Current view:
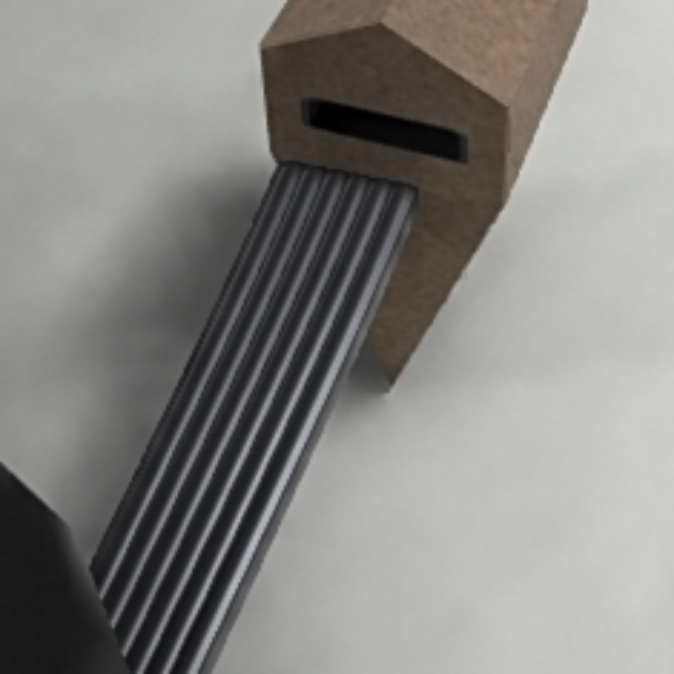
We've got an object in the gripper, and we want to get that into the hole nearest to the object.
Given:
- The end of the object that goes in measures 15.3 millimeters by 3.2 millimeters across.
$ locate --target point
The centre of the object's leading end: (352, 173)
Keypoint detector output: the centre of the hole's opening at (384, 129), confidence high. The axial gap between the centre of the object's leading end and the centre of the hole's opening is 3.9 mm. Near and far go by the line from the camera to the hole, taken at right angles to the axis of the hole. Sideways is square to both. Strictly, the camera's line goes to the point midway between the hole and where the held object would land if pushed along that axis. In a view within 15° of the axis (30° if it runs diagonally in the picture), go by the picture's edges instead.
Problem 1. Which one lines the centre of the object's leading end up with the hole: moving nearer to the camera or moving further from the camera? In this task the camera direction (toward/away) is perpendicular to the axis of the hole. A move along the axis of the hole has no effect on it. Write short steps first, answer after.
Leading end at (352, 173), hole at (384, 129)
Gap along the axis ≈ 3.9 mm
Pushed straight in, it lands at (366, 147)
Its miss has a component of 24.4 px further from the camera
Scale that way ≈ 6.1 px/mm
Offset = 24.4 / 6.1 = 4.0 mm
Final answer: Nearer

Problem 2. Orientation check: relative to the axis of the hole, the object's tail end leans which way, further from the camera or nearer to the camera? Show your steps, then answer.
If it were straight, the object would be seen about 52° from end-on
It's seen about 55° from end-on
Its tail end leans 55 - 52 = 3° further from the camera, so its leading end points nearer to the camera
Final answer: Further

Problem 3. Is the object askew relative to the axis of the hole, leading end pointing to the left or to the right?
Left

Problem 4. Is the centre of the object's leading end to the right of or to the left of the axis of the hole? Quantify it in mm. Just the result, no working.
Left, 0.8 mm
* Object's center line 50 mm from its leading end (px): (141, 628)
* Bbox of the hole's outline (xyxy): [308, 101, 460, 160]
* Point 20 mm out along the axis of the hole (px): (309, 272)
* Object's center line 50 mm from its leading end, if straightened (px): (124, 606)
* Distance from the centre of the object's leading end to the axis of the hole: 4.1 mm
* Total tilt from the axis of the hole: 4°
